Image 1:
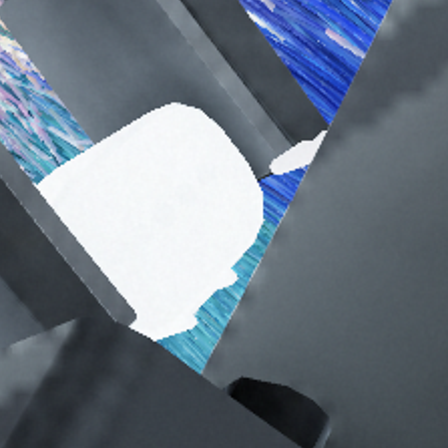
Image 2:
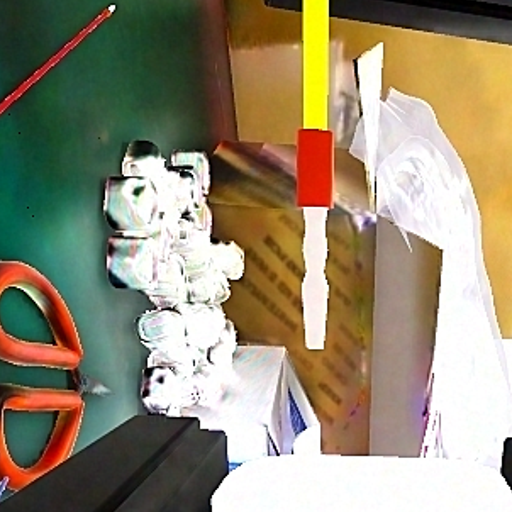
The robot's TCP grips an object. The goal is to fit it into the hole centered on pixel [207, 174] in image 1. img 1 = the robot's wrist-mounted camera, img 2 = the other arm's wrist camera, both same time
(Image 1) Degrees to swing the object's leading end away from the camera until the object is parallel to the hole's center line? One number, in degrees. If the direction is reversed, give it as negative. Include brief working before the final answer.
Leading end at (275, 167)
10 mm back along its center line: (337, 136)
If it were straight, that would be at (338, 136)
The difference has a component of 0.9 px toward the camera
At about 6.82 px/mm, that's 0.9 / 6.82 = 0.1 mm
Its tail end leans asin(0.1 / 10) = 1° that way, so its leading end points away from the camera
Answer: -1

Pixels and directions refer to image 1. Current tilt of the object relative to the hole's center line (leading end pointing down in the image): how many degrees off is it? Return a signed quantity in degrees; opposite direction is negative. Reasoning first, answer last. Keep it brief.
Leading end at (275, 167)
10 mm back along its center line: (337, 136)
If it were straight, that would be at (338, 136)
The difference has a component of 1.1 px up in the image
At about 10.0 px/mm, that's 1.1 / 10.0 = 0.1 mm
Its tail end leans asin(0.1 / 10) = 1° that way, so its leading end points down in the image
Answer: 1

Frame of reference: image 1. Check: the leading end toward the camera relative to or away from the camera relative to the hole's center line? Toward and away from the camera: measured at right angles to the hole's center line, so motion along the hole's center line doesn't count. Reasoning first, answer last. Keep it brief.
Image 1: leading end at (275, 167), hole at (207, 174)
Image 2: leading end at (314, 348), hole at (286, 482)
Let g be the gap along the axis, d the offset away from image 1's camera, and s the offset downward in image 1
s ≈ 2.7 mm
In image 1 it looks 6.7 mm out along the axis: 0.65 g + 0.76 d - 0.01 s = 6.7
In image 2 it looks 12.5 mm out along the axis: 0.94 g + 0.13 d + 0.32 s = 12.5
Solving: g = 12.7 mm, d = -2.0 mm
Answer: toward

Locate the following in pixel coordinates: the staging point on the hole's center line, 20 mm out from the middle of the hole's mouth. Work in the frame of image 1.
(321, 115)

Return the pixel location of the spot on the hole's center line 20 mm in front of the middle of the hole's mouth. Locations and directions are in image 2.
(280, 264)

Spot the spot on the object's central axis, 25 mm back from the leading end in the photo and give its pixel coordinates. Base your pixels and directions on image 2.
(315, 25)

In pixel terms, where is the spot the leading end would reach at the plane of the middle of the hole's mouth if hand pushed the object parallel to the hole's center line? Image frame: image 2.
(315, 476)

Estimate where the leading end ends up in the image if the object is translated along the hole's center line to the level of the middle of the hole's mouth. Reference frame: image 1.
(206, 202)

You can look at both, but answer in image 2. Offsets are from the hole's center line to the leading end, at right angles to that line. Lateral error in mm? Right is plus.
2.9 mm

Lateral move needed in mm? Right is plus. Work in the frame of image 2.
-2.9 mm

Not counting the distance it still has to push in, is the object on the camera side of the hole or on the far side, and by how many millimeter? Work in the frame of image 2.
On the far side, 1.8 mm.

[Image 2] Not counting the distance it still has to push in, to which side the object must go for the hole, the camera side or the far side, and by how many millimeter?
To the camera side, 1.8 mm.
